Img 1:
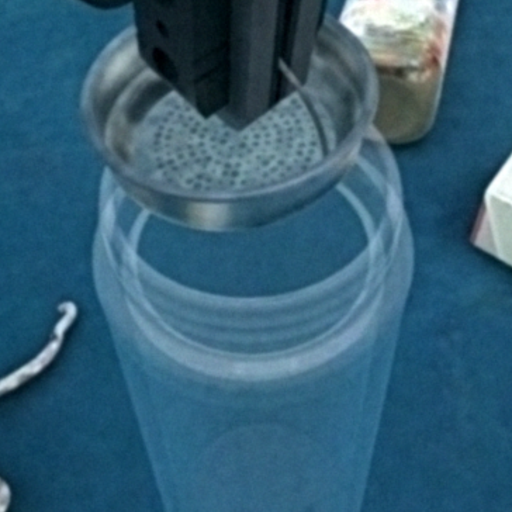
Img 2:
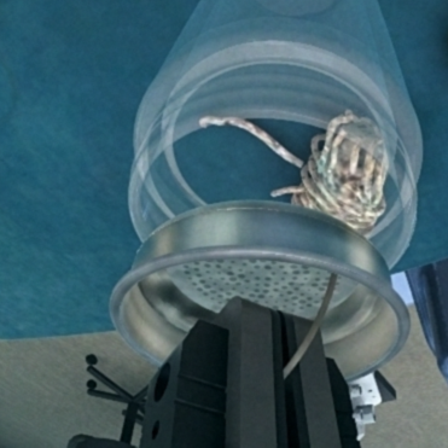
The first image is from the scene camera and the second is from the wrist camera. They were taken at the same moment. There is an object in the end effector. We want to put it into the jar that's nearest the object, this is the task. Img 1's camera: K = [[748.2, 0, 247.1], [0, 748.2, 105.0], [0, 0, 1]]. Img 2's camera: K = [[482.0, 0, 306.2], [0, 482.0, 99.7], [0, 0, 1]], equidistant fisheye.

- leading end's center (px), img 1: (234, 140)
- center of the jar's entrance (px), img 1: (249, 175)
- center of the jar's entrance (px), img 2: (269, 230)
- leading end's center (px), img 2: (262, 272)
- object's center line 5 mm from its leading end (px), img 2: (261, 293)
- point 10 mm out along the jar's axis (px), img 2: (265, 270)
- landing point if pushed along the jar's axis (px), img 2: (265, 240)
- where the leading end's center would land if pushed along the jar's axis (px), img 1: (236, 169)
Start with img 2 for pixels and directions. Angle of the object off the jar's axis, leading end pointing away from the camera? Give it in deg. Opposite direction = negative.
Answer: -2
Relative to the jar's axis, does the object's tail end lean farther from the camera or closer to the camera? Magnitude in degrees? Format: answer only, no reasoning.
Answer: 2° farther
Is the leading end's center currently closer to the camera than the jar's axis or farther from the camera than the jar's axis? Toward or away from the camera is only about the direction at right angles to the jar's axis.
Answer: farther
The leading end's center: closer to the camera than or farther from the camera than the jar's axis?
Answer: farther
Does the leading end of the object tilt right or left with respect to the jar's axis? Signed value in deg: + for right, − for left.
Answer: -2
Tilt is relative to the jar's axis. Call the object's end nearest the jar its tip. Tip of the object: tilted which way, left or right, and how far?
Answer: 2° to the left
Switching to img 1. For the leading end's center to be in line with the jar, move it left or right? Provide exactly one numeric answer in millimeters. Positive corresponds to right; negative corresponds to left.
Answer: 2.5
